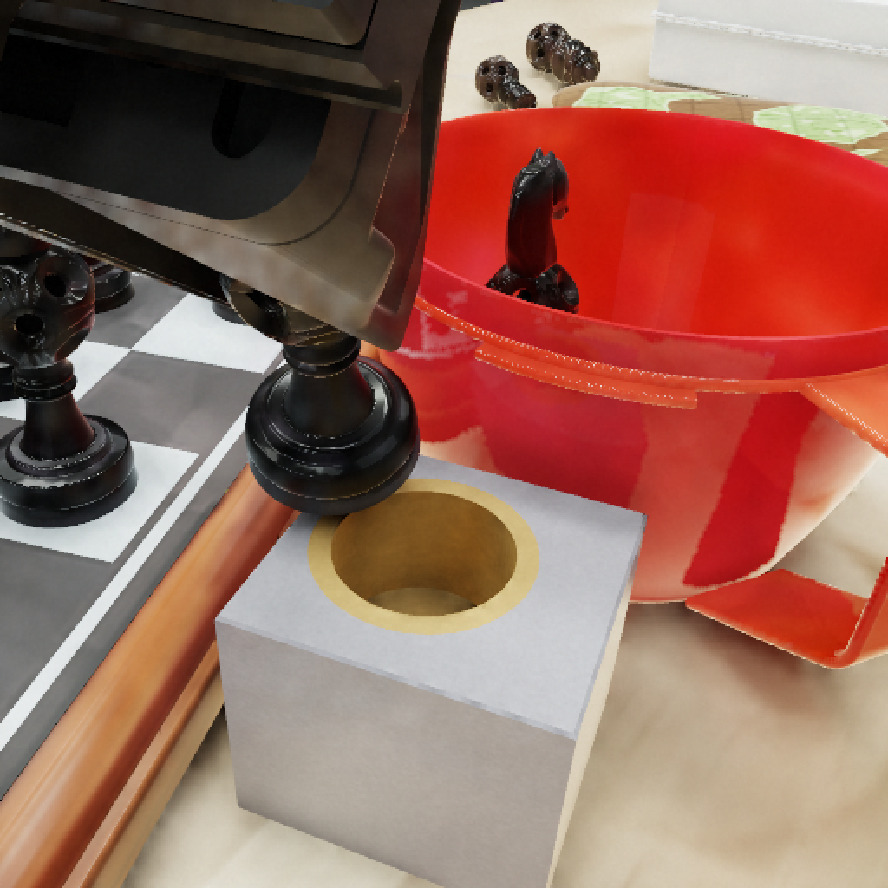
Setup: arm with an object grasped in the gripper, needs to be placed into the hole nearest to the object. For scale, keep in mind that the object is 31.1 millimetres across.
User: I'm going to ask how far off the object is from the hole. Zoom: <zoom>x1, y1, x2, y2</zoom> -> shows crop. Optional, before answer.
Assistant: <zoom>50, 150, 580, 680</zoom>
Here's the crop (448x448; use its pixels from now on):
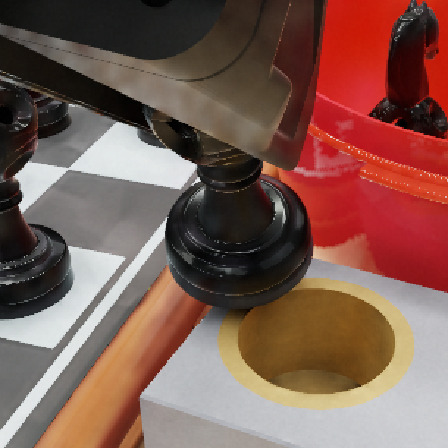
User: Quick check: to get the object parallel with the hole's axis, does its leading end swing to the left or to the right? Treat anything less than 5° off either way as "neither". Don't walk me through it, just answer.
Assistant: neither
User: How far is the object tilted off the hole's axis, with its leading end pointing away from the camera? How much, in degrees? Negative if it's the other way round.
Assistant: 18
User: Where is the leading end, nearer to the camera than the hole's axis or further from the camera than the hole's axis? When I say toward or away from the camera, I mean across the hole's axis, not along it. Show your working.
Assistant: Leading end at (240, 248), hole at (316, 337)
Gap along the axis ≈ 8.9 mm
Pushed straight in, it lands at (241, 281)
Its miss has a component of 54.7 px further from the camera
Scale that way ≈ 3.02 px/mm
Offset = 54.7 / 3.02 = 18.1 mm
Final answer: Further
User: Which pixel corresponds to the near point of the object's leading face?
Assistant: (239, 310)
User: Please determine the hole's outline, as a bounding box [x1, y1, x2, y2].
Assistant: [237, 288, 395, 394]
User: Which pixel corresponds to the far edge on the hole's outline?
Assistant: (314, 288)
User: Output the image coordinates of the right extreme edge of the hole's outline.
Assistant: (395, 337)
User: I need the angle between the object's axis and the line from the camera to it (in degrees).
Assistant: 37°
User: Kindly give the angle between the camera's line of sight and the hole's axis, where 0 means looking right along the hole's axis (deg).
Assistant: 49°
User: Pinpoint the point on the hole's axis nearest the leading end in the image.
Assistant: (318, 303)
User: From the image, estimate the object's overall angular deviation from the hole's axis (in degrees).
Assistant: 18°
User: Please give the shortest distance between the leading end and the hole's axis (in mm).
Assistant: 24.2 mm
